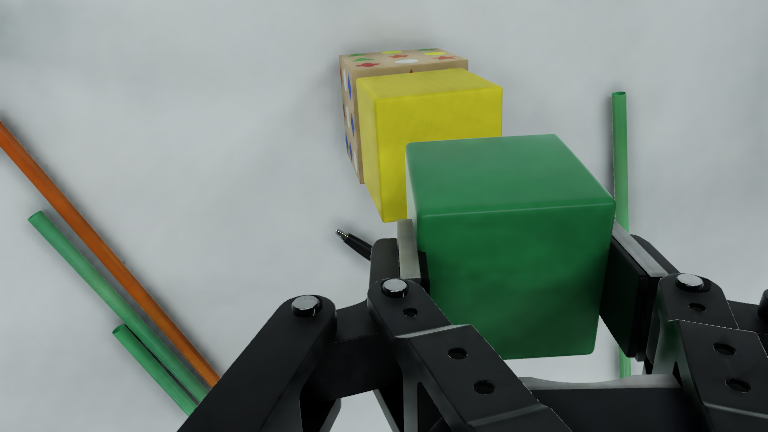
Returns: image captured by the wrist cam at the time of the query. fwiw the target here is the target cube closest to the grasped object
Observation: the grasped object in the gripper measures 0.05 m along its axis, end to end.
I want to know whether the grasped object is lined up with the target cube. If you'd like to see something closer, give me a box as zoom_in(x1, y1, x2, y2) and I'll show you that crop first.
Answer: zoom_in(330, 70, 670, 410)
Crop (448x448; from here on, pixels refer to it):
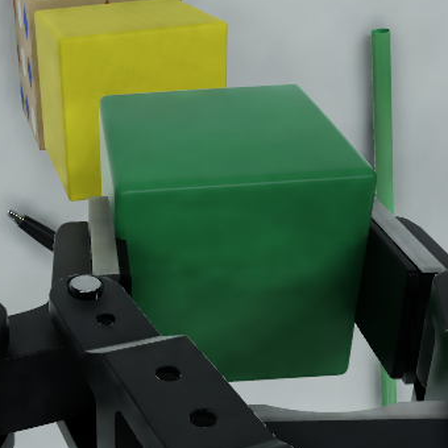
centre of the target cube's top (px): (147, 115)
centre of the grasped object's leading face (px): (196, 177)
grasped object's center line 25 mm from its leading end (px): (216, 226)
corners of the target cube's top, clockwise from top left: (57, 38), (229, 20), (226, 183), (69, 204)
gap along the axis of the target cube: 33.2 mm
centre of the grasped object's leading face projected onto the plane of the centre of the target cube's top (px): (159, 137)
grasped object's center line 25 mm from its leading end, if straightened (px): (232, 216)

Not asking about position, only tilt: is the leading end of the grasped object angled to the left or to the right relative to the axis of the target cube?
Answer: right

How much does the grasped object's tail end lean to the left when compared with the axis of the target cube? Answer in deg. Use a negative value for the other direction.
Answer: 8

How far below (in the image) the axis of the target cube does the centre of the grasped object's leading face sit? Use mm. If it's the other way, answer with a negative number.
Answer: 7.0

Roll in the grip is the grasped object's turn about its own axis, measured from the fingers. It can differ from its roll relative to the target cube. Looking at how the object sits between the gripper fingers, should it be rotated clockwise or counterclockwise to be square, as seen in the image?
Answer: Clockwise

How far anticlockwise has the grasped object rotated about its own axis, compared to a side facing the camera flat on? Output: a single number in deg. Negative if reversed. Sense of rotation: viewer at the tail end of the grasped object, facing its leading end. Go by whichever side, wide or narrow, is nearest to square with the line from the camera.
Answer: -21

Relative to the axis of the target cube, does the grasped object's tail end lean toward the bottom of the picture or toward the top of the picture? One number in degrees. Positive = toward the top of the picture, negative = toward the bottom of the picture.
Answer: -5

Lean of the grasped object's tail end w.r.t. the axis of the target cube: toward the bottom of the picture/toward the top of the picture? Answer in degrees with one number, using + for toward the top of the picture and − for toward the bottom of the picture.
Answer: -5

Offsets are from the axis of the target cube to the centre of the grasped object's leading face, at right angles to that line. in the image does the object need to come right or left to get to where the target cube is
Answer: left

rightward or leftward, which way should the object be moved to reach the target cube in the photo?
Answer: leftward
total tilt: 10°
